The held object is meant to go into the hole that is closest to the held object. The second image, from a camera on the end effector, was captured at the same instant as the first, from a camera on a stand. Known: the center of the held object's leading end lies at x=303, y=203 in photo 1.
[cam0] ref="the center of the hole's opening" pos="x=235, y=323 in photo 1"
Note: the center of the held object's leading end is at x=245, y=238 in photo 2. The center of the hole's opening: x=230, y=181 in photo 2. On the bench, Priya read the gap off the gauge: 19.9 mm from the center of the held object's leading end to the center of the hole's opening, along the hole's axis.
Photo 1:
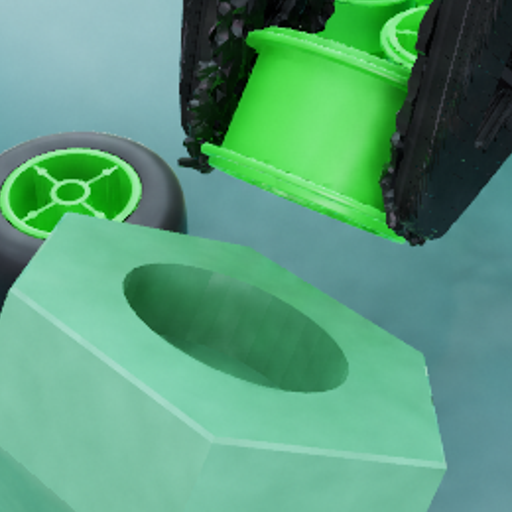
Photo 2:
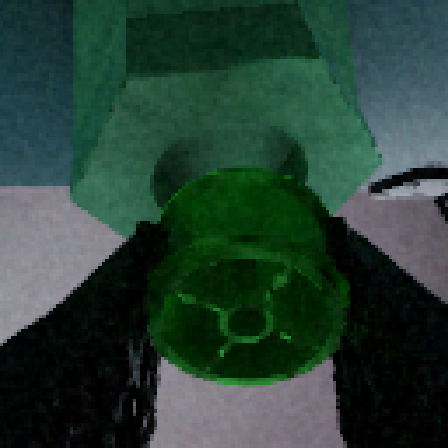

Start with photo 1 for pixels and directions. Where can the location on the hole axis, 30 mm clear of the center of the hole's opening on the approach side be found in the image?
x=311, y=141
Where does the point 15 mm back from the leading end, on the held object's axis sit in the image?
x=342, y=110
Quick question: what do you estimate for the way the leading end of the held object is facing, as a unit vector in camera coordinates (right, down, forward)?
[-0.38, 0.92, -0.04]
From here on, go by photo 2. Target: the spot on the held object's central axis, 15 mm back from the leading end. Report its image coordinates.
x=246, y=294
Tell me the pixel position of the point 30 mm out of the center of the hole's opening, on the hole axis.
x=252, y=298
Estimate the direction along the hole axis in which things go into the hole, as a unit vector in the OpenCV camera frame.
[-0.14, -0.71, 0.69]
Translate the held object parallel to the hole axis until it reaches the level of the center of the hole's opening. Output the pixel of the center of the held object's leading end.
x=231, y=166
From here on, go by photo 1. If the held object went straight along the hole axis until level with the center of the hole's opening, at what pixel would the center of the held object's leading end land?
x=255, y=319
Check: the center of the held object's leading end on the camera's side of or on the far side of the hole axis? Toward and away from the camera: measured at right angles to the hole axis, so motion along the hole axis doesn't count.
far side
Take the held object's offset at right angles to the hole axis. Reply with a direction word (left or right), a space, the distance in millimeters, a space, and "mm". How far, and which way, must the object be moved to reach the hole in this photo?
left 2.4 mm
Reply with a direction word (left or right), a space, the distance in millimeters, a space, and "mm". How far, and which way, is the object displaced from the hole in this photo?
right 2.4 mm
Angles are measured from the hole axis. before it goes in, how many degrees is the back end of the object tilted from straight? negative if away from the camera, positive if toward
-17°
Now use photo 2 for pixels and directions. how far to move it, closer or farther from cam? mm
farther, 5.0 mm
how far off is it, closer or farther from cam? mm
closer, 5.0 mm
